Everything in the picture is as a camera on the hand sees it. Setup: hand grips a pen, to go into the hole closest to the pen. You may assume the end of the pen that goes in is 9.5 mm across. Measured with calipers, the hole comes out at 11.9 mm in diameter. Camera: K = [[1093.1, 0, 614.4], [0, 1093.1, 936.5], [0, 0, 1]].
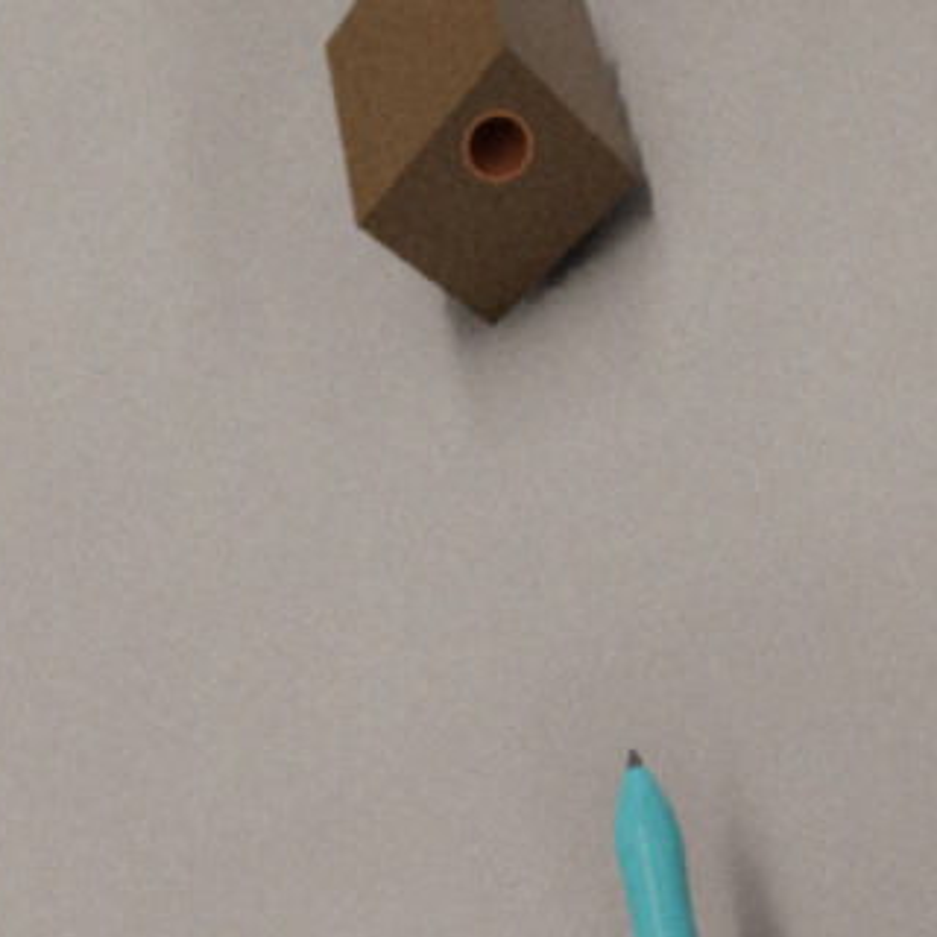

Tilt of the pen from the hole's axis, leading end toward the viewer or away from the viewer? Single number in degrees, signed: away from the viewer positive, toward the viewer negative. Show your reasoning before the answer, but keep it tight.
If it were straight, the pen would be seen about 62° from end-on
It's seen about 51° from end-on
Its rear end leans 62 - 51 = 11° toward the viewer, so its leading end points away from the viewer
Answer: 11
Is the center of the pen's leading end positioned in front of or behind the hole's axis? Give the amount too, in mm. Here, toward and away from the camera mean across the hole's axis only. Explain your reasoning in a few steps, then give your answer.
Leading end at [632, 748], hole at [498, 147]
Gap along the axis ≈ 141.2 mm
Pushed straight in, it lands at [479, 102]
Its miss has a component of 48.7 px toward the viewer
Scale that way ≈ 5.36 px/mm
Offset = 48.7 / 5.36 = 9.1 mm
Answer: 9.1 mm in front
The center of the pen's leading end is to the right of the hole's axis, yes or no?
no
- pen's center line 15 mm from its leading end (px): [646, 831]
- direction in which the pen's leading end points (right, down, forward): [-0.13, -0.86, 0.49]
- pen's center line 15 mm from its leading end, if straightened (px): [653, 840]
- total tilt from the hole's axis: 11 degrees
